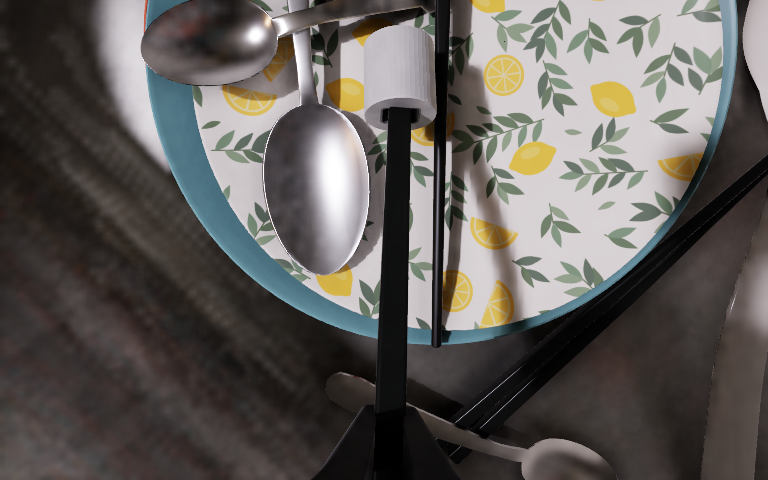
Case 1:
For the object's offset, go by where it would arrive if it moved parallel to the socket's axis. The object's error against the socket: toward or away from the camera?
Toward

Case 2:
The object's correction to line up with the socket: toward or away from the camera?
Away

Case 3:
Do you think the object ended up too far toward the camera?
Yes

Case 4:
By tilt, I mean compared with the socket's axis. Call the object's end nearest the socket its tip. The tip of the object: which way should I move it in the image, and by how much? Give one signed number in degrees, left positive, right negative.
2.5°

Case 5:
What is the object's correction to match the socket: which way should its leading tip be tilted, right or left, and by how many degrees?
Left, 2.5 degrees

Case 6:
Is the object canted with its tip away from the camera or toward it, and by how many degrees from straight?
Tip away from the camera, 13.9°

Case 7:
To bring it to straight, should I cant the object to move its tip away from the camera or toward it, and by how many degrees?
Tip toward the camera, 13.9°
